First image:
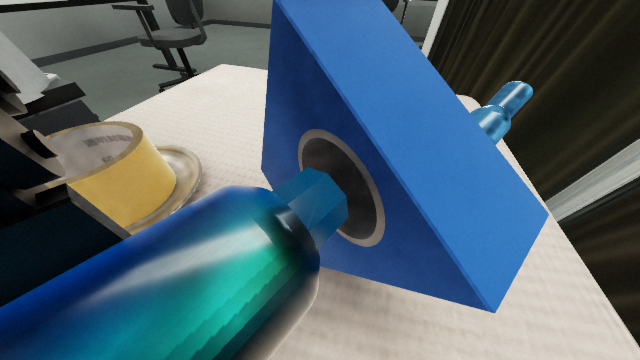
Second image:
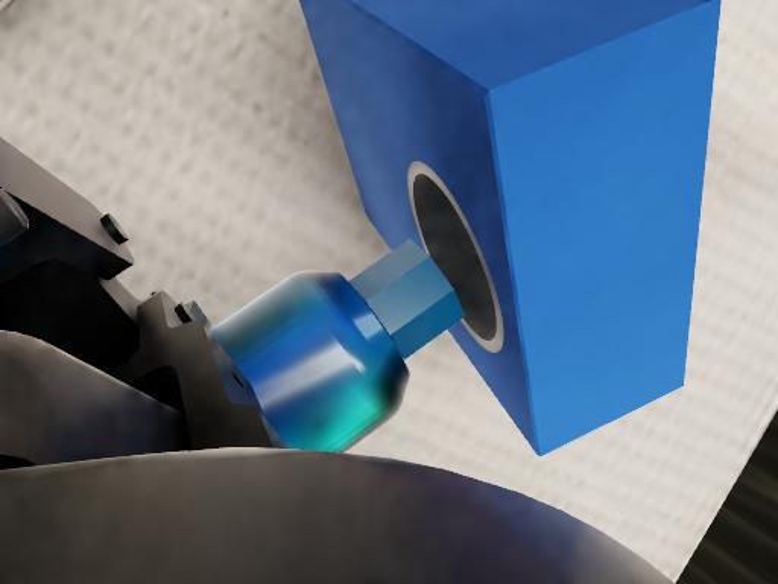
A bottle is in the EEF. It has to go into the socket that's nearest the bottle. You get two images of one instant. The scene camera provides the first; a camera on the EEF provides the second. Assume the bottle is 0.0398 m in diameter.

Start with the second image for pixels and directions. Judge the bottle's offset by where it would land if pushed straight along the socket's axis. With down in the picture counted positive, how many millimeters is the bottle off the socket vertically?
3 mm
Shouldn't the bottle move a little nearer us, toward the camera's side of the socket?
No
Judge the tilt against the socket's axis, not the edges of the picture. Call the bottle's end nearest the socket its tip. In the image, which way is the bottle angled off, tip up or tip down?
Tip up
